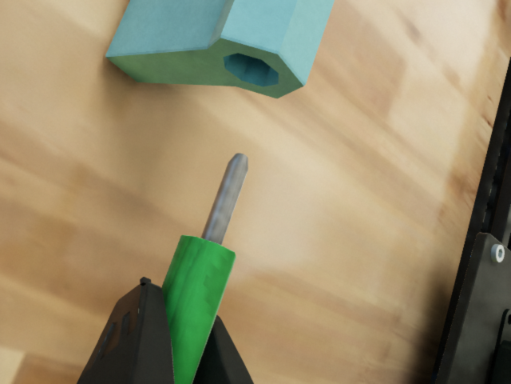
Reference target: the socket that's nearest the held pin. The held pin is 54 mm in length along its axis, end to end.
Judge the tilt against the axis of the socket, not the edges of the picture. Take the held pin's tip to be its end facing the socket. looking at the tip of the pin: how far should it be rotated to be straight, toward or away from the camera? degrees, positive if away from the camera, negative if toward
-2°
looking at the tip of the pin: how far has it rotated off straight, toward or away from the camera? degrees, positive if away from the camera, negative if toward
+2°
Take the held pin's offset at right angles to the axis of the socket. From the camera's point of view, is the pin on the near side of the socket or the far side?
The far side.
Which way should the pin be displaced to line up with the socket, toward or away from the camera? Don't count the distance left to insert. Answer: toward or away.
toward
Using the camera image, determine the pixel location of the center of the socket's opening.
(251, 70)
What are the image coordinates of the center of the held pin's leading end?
(242, 155)
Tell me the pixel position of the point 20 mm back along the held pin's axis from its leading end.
(214, 232)
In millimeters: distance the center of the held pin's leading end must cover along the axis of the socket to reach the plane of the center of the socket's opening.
19.1 mm
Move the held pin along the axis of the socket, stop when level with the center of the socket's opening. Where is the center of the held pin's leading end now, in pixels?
(267, 86)
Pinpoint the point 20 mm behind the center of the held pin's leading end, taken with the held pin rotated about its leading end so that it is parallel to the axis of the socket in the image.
(214, 232)
